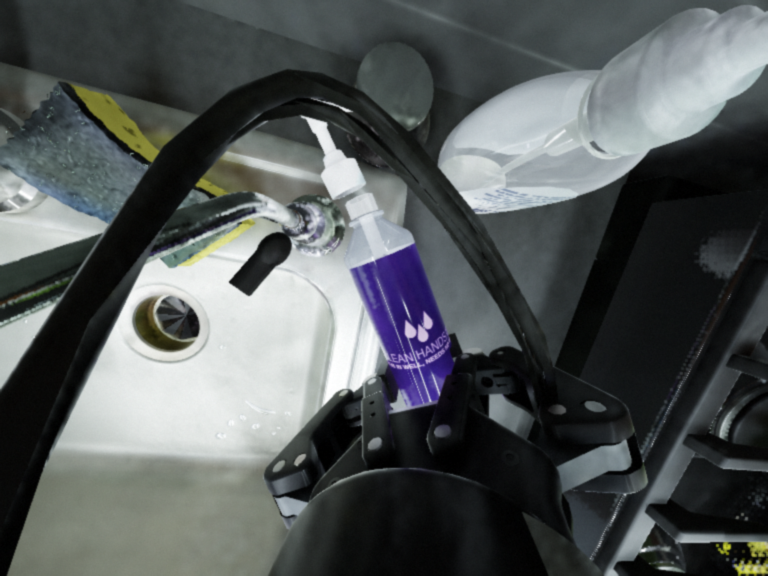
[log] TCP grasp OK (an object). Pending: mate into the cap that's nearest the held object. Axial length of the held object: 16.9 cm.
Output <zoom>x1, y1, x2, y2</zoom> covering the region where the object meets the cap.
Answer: <zoom>280, 170, 420, 310</zoom>
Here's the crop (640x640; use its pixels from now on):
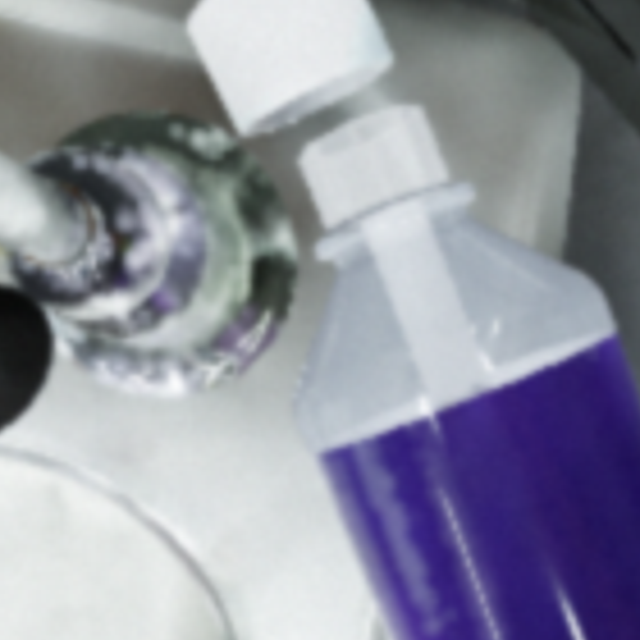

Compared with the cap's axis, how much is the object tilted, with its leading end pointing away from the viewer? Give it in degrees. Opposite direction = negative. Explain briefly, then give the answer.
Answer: If it were straight, the object would be seen about 85° from end-on
It's seen about 79° from end-on
Its back end leans 85 - 79 = 6° toward the viewer, so its leading end points away from the viewer
So: +6

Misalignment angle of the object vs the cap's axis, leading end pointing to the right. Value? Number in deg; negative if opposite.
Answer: +3

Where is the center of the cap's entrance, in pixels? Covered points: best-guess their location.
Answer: [316, 98]

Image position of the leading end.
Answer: [359, 133]

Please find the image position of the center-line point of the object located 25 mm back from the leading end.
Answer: [427, 306]

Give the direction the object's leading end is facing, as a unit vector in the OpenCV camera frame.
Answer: [-0.37, -0.91, -0.19]

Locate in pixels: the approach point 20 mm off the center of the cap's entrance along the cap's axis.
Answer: [378, 232]

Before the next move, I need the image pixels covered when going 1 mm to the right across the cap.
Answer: 7.1

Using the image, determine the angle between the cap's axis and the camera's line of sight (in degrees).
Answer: 83

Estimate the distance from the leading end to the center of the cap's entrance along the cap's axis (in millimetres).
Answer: 7.2

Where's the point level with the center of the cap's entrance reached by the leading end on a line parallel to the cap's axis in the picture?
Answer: [335, 82]
